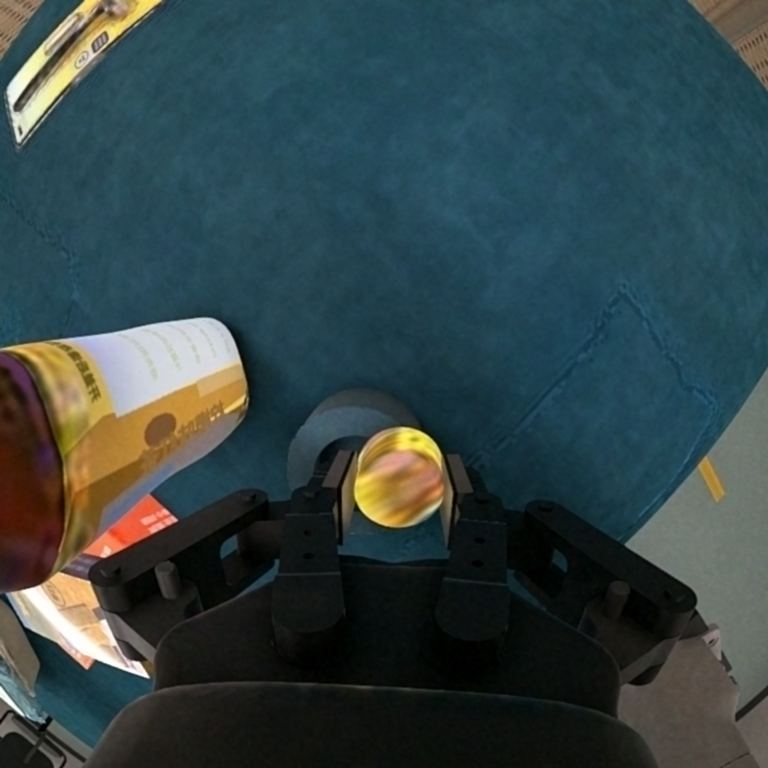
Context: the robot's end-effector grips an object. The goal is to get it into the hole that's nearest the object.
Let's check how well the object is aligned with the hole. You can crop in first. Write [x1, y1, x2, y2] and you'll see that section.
[270, 330, 540, 600]
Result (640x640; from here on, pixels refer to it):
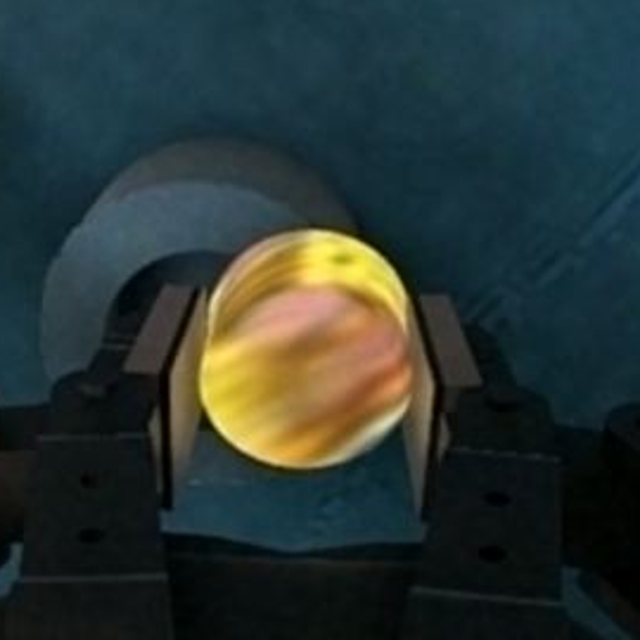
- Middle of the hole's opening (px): (201, 344)
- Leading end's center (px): (307, 319)
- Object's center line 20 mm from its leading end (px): (304, 379)
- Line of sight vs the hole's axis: 26°
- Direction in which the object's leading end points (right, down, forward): [0.07, -0.29, 0.96]
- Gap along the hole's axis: 13.1 mm
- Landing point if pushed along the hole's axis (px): (308, 291)
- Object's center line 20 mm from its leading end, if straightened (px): (305, 370)
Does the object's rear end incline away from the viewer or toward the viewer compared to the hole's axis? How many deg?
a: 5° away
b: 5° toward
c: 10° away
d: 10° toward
a
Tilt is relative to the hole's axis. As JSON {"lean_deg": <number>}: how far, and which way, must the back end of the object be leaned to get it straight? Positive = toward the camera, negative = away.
{"lean_deg": 5}
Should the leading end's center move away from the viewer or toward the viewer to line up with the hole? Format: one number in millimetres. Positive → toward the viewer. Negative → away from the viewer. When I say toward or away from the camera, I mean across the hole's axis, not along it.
-14.8
